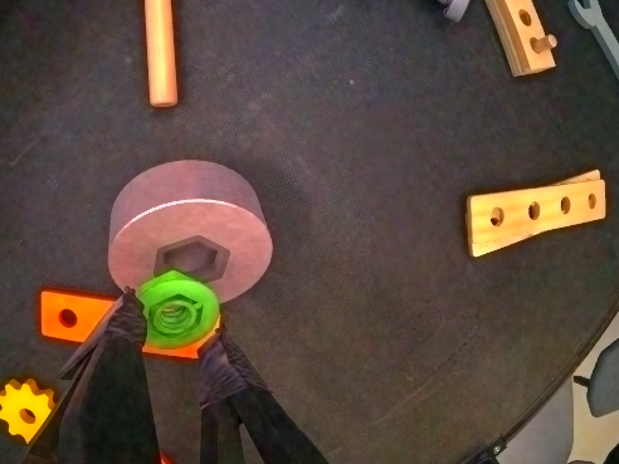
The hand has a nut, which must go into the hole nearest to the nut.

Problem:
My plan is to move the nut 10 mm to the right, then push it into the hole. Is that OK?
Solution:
No. Swing the nut's tail end 8 deg to the left and 15 deg away from the viewer, pivoting on its leading end. Then make that move, and guide it straight in.
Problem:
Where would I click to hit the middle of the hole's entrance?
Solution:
[191, 264]
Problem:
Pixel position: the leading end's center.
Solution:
[169, 298]
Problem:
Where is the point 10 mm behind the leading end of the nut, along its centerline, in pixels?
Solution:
[174, 314]
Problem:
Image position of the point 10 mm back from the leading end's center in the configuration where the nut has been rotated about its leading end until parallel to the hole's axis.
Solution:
[171, 319]
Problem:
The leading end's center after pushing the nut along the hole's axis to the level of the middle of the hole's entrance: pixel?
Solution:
[167, 266]
